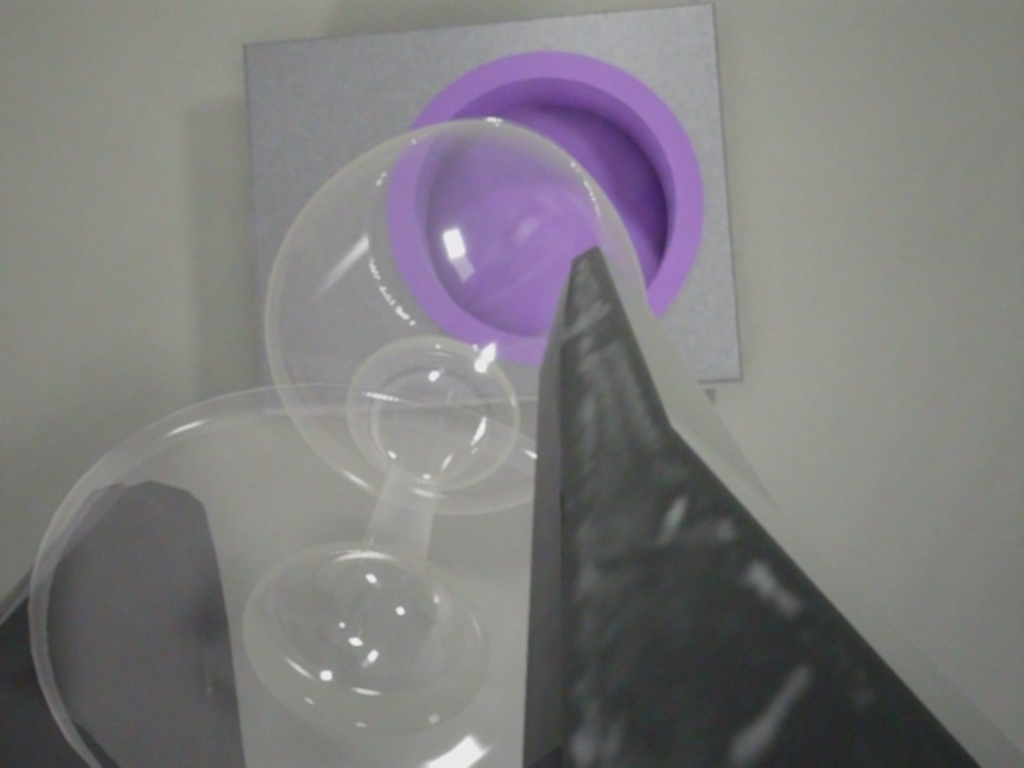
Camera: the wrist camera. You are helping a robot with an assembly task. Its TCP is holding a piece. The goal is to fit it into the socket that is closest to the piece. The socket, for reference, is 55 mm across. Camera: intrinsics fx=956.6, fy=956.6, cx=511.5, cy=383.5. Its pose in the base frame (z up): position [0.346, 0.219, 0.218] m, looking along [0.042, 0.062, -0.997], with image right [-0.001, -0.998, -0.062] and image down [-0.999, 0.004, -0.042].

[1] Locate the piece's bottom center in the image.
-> [484, 239]
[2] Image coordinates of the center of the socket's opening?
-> [544, 206]
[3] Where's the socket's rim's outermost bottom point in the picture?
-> [544, 337]
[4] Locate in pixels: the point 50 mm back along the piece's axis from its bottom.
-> [455, 340]
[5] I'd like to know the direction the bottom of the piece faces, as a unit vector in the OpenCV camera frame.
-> [0.06, -0.44, 0.90]
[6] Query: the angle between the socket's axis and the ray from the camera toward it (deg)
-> 13°
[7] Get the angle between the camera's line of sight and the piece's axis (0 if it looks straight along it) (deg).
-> 18°
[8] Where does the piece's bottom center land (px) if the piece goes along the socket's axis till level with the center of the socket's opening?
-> [489, 251]
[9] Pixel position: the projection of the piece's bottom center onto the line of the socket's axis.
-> [542, 192]
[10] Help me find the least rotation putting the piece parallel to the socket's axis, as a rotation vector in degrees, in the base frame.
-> [0, 28, 0]
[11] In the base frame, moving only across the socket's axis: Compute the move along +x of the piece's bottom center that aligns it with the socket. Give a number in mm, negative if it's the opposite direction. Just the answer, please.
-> 9.3
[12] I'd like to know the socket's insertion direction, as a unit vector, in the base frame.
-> [0.00, 0.00, -1.00]
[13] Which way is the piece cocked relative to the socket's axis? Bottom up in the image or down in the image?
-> up
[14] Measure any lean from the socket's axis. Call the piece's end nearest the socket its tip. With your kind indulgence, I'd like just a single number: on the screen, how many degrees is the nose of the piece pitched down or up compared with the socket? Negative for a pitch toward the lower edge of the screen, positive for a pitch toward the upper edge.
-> +28°
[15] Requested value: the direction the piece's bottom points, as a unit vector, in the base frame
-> [0.47, -0.01, -0.88]
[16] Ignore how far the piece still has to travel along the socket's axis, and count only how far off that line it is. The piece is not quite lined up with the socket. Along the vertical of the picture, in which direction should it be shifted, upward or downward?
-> Upward
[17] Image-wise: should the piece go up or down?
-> Up
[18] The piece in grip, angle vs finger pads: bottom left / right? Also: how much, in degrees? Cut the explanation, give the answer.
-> left, 1°
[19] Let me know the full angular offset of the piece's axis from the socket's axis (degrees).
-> 28°
